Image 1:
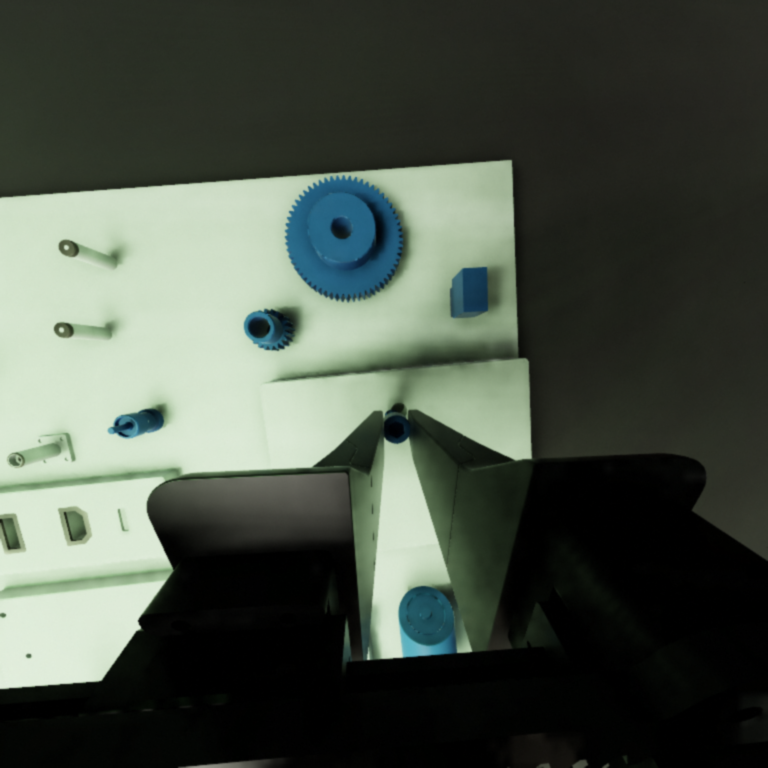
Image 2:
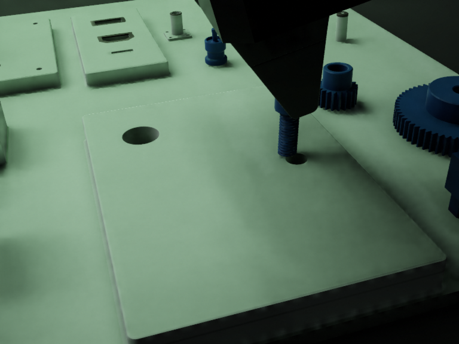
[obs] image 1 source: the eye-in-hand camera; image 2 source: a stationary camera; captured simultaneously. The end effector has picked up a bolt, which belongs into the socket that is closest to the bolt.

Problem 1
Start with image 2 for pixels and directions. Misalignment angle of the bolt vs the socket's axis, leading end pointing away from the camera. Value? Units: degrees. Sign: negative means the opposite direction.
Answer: -1

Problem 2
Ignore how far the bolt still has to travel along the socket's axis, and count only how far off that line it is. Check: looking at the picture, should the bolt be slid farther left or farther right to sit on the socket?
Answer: Farther right

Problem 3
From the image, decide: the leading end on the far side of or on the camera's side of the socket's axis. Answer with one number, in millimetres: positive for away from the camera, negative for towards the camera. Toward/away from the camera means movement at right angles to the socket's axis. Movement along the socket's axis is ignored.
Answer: 3.2

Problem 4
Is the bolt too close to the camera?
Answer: No.
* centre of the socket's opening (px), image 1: (399, 410)
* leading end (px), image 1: (391, 416)
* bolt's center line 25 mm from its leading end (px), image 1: (395, 428)
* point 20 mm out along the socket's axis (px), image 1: (403, 420)
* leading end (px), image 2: (287, 152)
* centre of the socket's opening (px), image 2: (296, 158)
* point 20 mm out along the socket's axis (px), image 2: (297, 116)
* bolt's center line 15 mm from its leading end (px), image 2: (288, 120)
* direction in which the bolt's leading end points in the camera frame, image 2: [0.00, 0.84, 0.54]
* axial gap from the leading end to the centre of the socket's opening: 1.1 mm
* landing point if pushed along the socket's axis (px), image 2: (287, 154)
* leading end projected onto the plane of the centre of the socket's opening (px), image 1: (391, 416)

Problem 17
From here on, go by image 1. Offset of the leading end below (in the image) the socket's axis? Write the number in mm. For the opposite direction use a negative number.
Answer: 2.8

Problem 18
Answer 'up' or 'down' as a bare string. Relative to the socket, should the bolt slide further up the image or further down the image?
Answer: up
